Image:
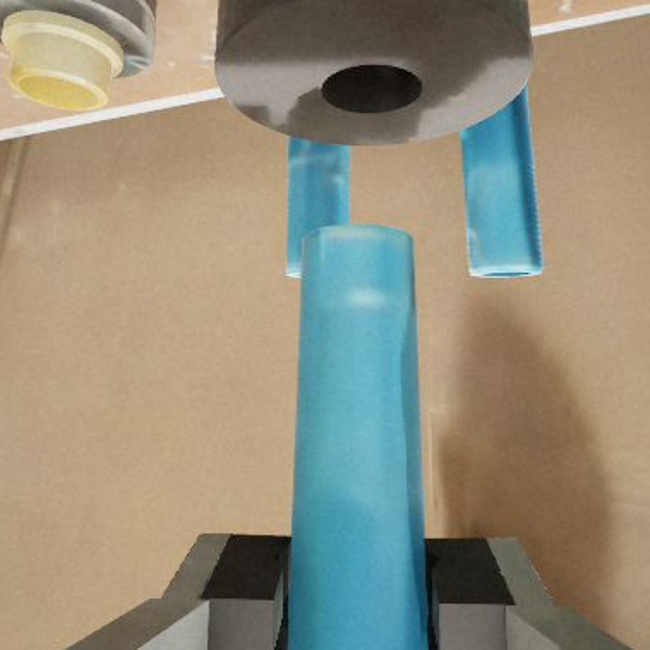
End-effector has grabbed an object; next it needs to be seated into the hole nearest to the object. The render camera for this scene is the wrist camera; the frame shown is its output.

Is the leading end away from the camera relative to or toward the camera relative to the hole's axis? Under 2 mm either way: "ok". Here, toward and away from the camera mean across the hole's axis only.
Toward
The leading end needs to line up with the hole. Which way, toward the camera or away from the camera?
Away
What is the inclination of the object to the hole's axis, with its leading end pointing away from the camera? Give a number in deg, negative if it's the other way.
+5.0
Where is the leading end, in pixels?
(357, 239)
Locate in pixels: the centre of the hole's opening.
(371, 91)
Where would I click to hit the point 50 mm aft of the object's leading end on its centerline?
(357, 538)
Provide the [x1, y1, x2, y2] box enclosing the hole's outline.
[321, 64, 422, 113]
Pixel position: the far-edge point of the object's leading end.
(358, 251)
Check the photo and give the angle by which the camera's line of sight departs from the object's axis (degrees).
75.2 degrees
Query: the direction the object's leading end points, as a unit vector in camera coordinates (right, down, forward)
[0.01, -0.95, 0.31]
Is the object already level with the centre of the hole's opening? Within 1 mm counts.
No
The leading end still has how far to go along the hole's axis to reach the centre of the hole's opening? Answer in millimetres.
34.3 mm
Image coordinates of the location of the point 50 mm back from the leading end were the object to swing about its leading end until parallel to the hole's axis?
(360, 528)
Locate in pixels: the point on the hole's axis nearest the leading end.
(374, 243)
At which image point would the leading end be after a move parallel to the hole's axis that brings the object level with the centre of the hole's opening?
(356, 78)
